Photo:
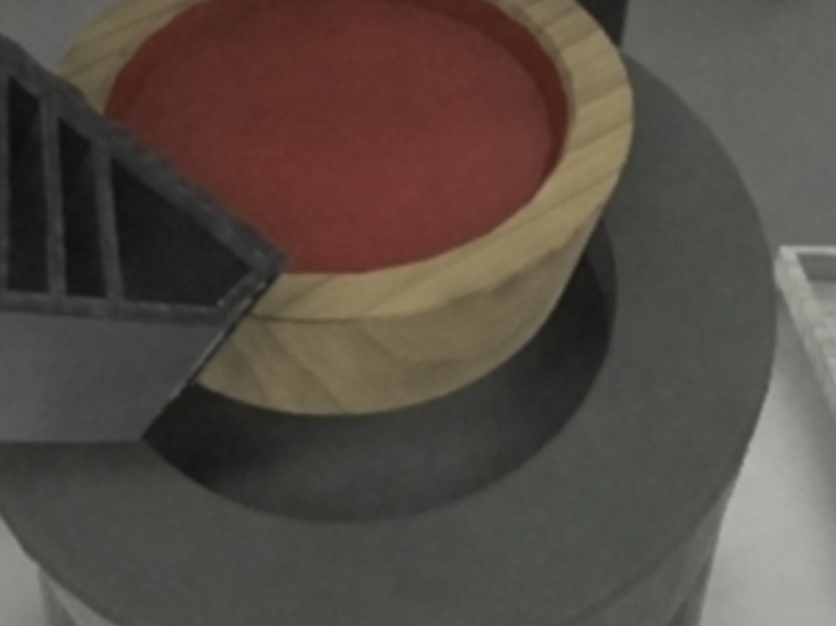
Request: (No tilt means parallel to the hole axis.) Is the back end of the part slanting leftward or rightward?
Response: It slants rightward.
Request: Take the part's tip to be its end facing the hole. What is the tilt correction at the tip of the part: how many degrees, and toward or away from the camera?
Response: 9° away from the camera
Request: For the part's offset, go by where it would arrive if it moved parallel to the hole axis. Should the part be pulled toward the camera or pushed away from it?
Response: pushed
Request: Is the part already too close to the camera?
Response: Yes
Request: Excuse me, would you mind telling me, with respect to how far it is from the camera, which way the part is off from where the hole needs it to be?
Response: Too near the camera
